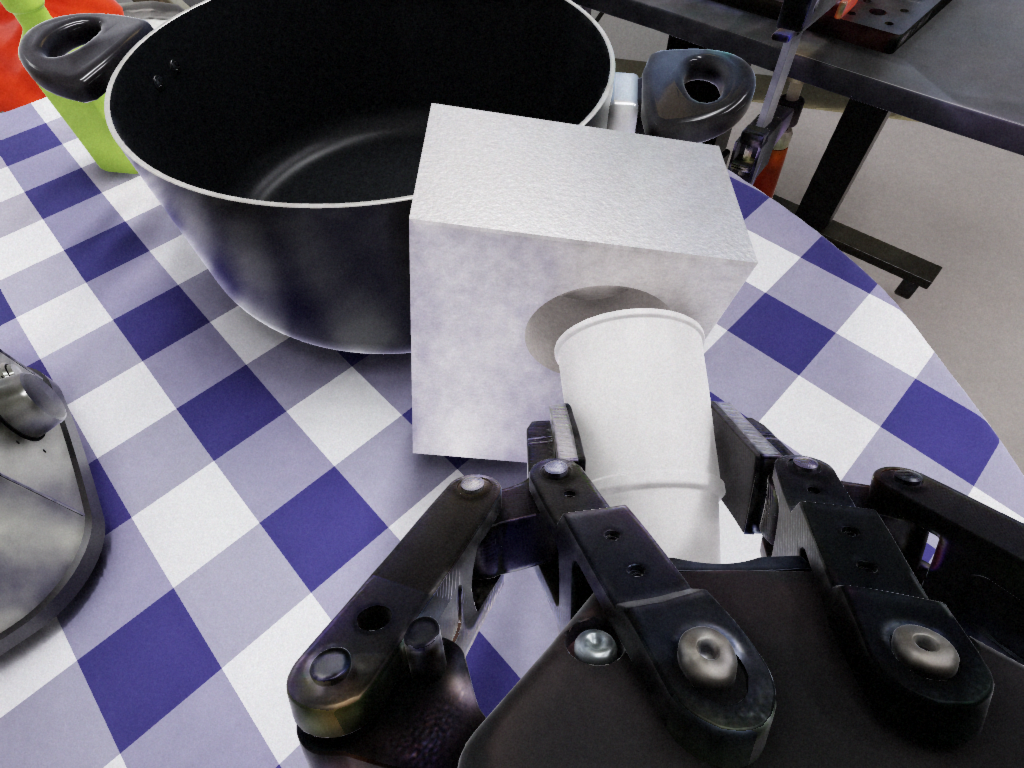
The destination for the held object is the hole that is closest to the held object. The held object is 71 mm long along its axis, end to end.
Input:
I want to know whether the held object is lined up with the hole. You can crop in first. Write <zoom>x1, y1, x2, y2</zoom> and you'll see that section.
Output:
<zoom>410, 160, 850, 600</zoom>
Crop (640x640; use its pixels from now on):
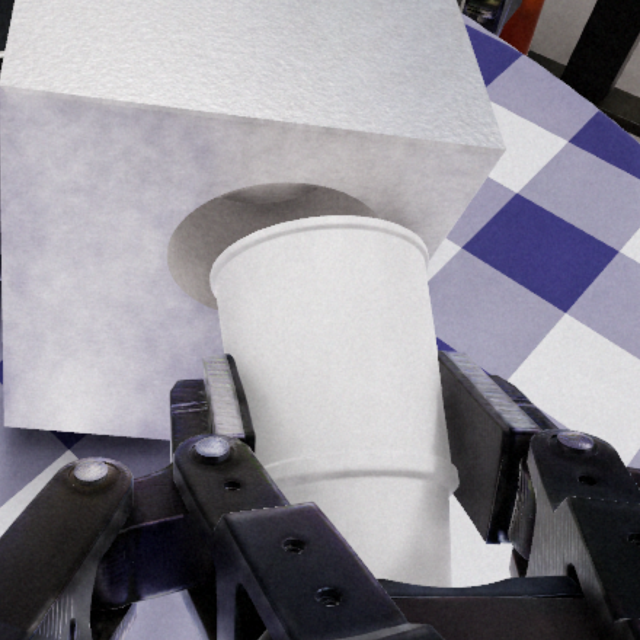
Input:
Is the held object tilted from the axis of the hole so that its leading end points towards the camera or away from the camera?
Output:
towards
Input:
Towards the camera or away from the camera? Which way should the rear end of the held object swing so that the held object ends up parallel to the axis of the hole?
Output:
towards
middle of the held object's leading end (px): [316, 270]
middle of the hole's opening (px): [275, 257]
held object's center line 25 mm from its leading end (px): [330, 378]
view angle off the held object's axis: 62 degrees
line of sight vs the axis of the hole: 51 degrees
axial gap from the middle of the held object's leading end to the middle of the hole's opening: 5 mm
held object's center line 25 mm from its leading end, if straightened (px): [329, 369]
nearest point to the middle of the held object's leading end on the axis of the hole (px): [277, 275]
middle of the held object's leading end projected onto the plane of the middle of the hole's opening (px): [314, 251]
